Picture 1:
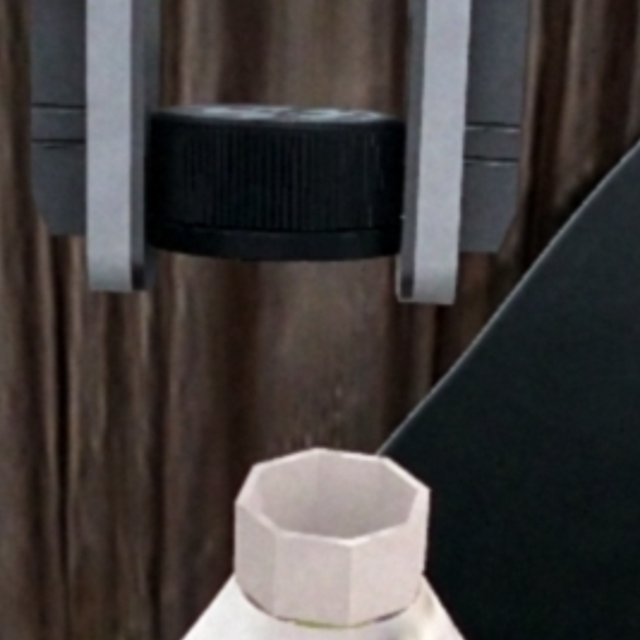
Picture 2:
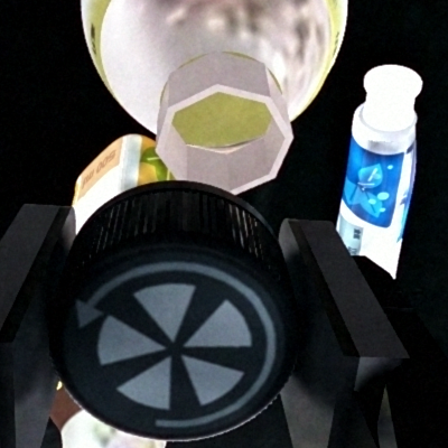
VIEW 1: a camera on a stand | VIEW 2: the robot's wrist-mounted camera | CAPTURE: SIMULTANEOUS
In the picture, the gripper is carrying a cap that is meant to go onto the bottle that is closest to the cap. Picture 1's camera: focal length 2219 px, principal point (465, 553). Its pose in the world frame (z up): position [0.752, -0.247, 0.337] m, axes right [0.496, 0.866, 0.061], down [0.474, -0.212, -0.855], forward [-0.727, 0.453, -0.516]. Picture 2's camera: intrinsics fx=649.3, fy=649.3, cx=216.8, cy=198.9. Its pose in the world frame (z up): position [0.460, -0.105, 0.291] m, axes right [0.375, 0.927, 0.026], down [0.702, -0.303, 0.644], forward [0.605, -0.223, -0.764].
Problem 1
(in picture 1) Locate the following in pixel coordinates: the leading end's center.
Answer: (276, 245)
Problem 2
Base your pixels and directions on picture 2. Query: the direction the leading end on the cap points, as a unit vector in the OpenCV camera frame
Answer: [-0.04, -0.41, 0.91]
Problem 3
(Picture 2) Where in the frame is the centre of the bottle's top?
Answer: (224, 144)
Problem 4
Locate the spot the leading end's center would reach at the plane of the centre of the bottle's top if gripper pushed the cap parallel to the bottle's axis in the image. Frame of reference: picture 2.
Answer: (180, 140)
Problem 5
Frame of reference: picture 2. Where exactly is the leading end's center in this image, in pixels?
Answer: (176, 280)
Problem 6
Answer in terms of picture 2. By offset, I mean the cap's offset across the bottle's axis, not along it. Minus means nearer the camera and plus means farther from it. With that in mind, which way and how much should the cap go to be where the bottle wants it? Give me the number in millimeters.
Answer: +1 mm
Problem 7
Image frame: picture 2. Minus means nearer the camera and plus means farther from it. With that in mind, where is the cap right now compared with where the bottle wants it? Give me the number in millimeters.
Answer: -1 mm
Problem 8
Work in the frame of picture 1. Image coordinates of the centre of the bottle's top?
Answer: (334, 494)
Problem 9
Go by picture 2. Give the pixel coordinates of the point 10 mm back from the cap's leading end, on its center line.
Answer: (175, 320)
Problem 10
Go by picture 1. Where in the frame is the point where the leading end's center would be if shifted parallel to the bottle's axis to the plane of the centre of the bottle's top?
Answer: (272, 491)
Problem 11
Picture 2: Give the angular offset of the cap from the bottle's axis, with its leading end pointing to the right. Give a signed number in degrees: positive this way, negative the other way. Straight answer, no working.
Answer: -1
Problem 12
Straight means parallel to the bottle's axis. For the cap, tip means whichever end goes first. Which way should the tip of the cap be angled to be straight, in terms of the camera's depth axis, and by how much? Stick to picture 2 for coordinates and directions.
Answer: Toward the camera, 16°
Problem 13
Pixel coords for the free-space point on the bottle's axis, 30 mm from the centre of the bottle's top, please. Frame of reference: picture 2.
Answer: (231, 259)
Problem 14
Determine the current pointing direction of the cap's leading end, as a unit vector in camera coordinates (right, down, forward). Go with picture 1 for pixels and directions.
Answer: [-0.04, 0.97, 0.26]
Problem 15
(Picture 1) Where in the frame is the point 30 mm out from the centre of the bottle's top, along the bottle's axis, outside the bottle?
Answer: (341, 286)
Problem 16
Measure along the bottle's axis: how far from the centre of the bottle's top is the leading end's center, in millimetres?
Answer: 35 mm
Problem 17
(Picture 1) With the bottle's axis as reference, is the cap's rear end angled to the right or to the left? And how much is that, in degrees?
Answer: 0°
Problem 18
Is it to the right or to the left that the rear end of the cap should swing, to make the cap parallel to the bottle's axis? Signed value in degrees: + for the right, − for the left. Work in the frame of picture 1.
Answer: 0
